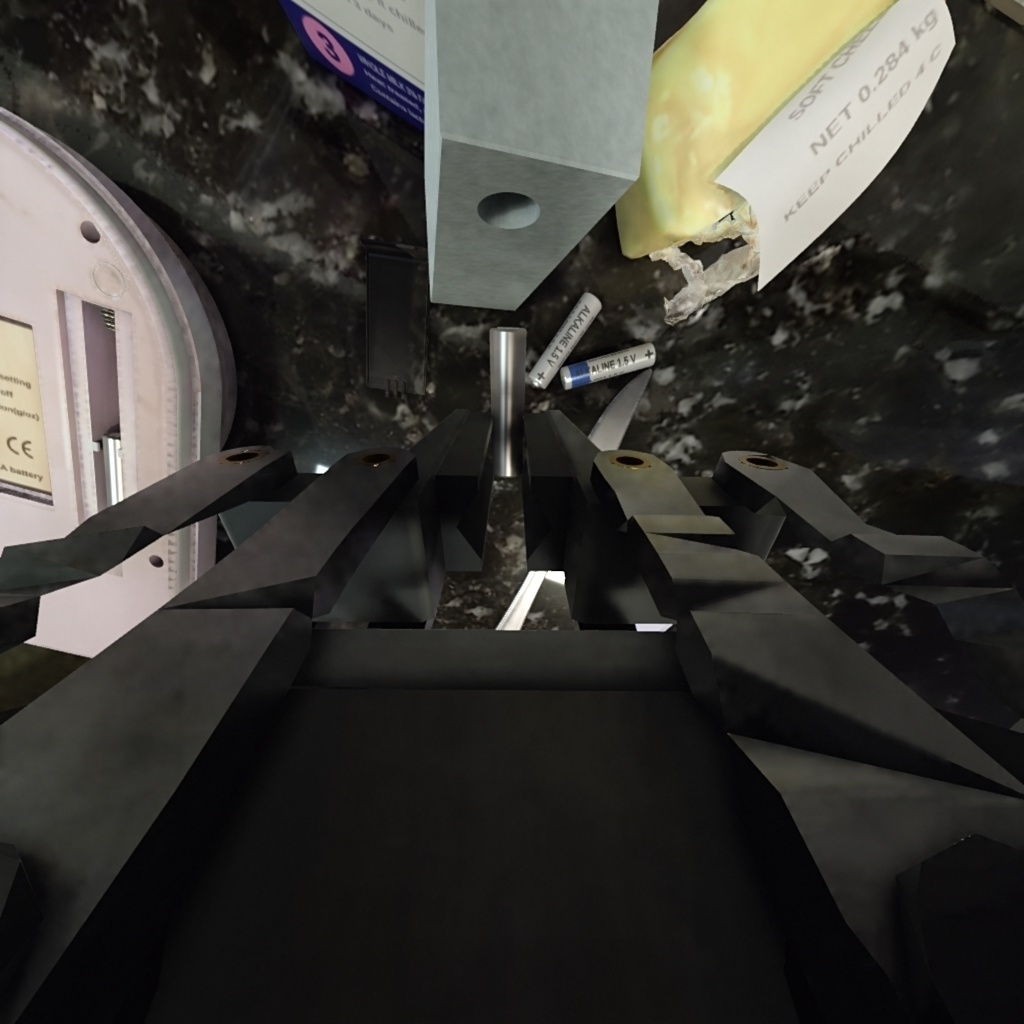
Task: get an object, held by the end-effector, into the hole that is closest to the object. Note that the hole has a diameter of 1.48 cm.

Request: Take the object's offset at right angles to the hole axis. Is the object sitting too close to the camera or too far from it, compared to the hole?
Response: Too far
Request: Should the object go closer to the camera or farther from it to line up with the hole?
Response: Closer
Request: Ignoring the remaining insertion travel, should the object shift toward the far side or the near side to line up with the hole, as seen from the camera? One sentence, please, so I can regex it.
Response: It should shift toward the near side.
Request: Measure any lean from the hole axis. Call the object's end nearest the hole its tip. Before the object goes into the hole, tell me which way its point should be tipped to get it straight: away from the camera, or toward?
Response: Away
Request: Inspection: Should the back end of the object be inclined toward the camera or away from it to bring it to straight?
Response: The back end should be inclined 12° toward the camera.
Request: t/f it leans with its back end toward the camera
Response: false
